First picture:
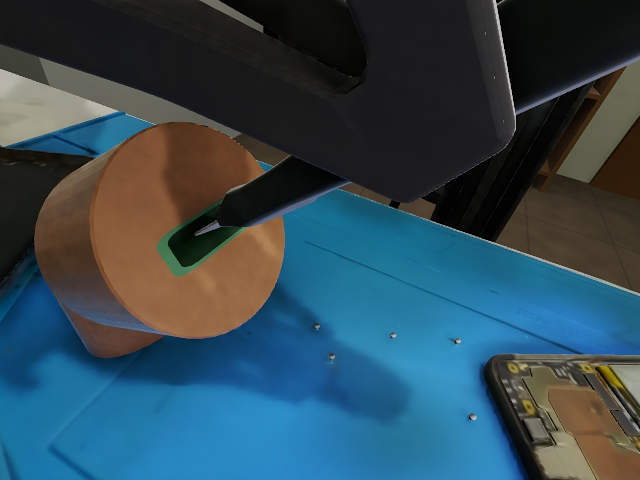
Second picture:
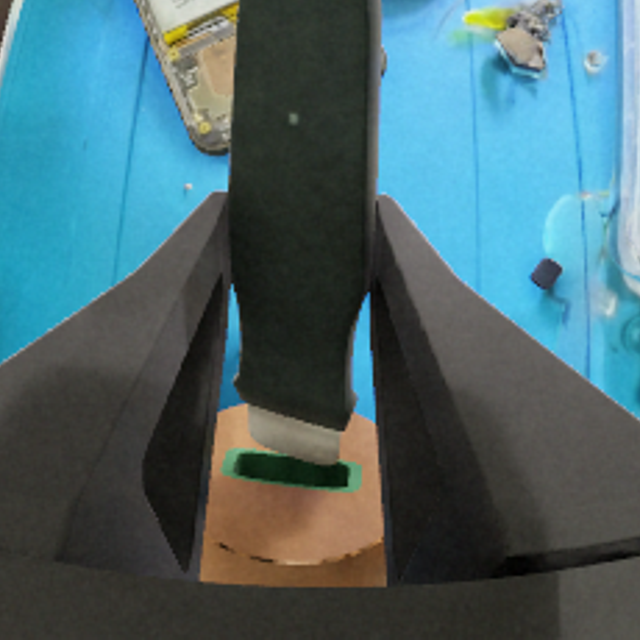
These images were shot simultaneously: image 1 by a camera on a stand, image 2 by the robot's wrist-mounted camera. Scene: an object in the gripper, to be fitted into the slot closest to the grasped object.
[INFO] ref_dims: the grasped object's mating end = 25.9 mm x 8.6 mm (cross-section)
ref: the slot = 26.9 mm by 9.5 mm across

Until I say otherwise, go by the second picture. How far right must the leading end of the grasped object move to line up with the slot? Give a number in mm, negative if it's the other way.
0

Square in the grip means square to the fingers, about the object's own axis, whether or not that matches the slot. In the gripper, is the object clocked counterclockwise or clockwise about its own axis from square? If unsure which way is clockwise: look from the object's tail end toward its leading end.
clockwise

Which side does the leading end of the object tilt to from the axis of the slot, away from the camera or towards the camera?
away

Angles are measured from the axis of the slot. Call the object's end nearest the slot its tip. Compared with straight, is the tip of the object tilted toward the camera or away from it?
The tip is tilted 11° away from the camera.

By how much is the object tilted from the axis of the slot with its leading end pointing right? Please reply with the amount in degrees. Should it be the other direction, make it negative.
0

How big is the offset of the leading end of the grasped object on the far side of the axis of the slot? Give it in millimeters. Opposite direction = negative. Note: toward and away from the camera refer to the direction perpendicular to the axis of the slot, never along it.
-1

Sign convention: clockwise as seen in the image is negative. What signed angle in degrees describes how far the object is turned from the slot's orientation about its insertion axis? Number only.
-13
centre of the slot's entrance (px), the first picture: [213, 228]
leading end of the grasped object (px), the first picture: [223, 224]
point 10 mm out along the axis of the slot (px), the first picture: [236, 224]
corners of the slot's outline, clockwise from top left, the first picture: [164, 239], [237, 192], [251, 220], [184, 271]
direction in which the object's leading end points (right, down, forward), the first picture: [-0.70, 0.24, 0.67]
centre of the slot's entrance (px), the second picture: [291, 470]
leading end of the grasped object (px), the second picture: [292, 456]
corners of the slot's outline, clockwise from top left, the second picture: [239, 449], [350, 463], [347, 490], [230, 475]
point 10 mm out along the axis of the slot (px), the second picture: [293, 439]
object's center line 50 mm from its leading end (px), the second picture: [298, 290]
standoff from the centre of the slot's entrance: 5 mm
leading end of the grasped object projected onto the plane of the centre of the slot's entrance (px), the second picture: [291, 471]
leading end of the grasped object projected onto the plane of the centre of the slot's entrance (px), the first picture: [212, 227]

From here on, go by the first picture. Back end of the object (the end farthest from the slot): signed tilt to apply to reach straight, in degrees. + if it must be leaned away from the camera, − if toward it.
5°

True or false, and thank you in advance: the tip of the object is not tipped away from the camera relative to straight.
False
